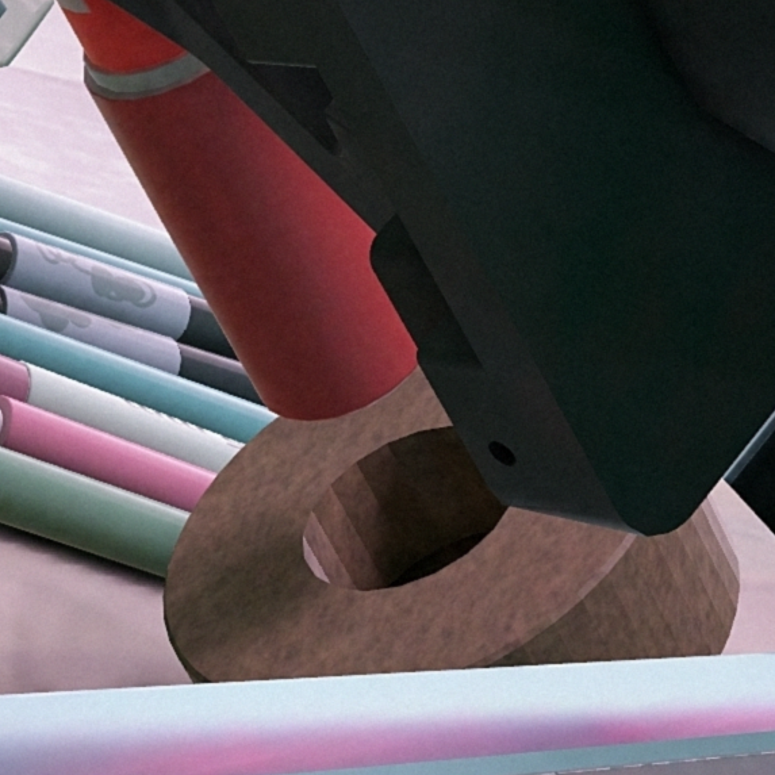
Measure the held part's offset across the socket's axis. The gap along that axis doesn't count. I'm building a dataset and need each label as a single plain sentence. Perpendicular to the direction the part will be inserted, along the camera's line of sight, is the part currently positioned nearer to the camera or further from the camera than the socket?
It is positioned further from the camera.
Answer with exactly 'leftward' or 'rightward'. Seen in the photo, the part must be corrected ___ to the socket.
leftward
